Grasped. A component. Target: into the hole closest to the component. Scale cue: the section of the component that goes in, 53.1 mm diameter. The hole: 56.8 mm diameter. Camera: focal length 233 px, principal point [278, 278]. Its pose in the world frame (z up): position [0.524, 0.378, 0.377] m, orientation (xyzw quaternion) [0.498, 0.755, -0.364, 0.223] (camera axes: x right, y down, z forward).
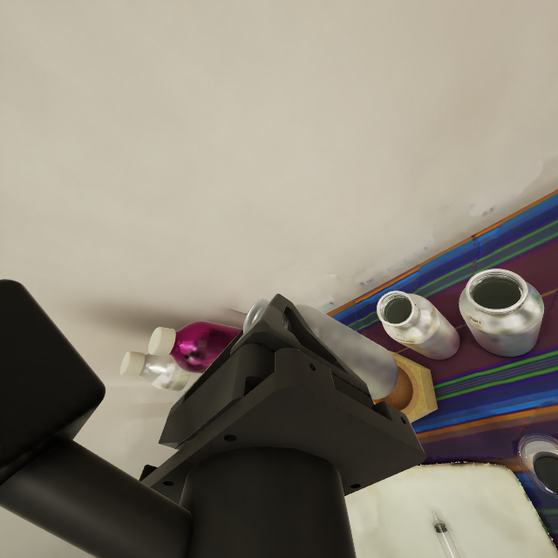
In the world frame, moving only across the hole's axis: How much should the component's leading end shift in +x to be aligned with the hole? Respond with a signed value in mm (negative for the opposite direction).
19.8
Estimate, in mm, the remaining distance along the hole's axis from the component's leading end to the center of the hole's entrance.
Unclear at this size: probably 51 to 88 mm. A closer look would settle it.
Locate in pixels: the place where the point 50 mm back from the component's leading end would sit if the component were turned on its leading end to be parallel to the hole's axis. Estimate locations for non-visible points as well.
[347, 366]
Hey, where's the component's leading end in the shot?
[372, 371]
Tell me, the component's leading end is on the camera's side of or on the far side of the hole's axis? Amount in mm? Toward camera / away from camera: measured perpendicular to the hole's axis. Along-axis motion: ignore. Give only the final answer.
camera's side, 17.7 mm
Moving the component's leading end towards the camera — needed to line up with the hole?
no
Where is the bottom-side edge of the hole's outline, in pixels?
[389, 411]
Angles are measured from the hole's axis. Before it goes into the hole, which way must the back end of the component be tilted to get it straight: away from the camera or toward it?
The back end must be tilted 5° toward the camera.
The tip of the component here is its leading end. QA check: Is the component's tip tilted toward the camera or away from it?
The tip is tilted 5° toward the camera.
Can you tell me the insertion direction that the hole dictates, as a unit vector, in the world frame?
[0.00, 0.00, -1.00]
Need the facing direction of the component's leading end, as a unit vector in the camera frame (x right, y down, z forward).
[0.74, 0.43, 0.52]
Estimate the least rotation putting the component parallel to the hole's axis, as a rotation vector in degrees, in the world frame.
[-8, 5, 0]
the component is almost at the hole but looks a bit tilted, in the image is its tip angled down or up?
its tip is angled down.
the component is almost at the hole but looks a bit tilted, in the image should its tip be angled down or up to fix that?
its tip should be angled up.
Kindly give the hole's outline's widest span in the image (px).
52 px
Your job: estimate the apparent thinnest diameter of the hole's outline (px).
43 px
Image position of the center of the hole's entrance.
[388, 386]
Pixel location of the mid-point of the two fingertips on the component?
[269, 313]
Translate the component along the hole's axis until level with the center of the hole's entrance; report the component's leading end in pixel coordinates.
[402, 376]
